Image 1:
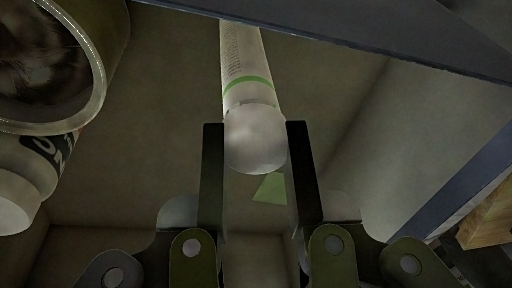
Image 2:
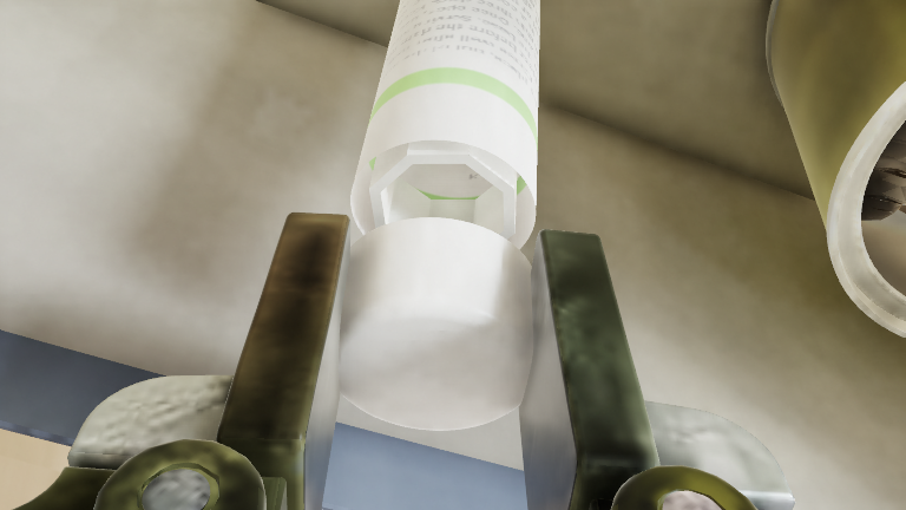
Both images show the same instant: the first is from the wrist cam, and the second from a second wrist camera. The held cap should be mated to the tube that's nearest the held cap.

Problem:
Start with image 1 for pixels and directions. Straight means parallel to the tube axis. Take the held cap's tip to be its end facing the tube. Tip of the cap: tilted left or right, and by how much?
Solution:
Right by 2°
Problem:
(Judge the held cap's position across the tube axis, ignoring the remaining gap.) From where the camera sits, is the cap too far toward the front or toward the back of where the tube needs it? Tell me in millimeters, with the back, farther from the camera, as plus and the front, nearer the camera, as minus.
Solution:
-4.4 mm
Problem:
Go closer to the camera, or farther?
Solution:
Farther.
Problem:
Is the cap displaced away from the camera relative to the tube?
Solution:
No
